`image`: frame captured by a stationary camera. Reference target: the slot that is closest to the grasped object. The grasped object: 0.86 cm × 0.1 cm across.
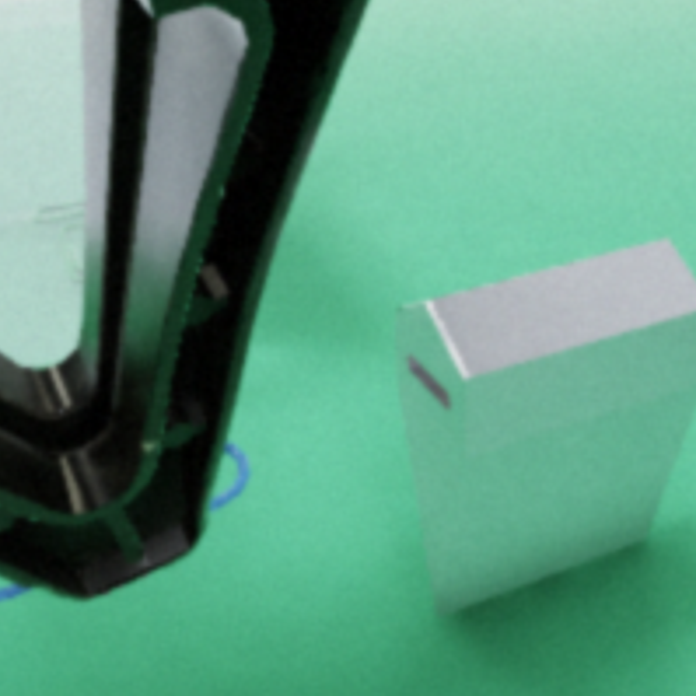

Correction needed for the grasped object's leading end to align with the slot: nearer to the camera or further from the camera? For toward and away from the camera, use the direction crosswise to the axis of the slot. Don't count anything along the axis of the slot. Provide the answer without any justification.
Nearer

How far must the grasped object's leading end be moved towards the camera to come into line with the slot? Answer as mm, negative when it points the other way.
+3

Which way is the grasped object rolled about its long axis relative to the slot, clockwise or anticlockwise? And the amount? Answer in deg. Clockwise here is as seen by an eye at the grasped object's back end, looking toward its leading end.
Clockwise, 12°

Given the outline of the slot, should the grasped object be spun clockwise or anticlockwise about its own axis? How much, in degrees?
Anticlockwise, 12°
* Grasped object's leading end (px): (248, 457)
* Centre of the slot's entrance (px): (427, 380)
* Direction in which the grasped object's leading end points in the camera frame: [0.90, -0.34, 0.27]
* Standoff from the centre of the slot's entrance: 19 mm
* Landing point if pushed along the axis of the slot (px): (422, 405)
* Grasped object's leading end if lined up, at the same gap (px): (248, 432)
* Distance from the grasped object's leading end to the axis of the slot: 4 mm
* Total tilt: 8°
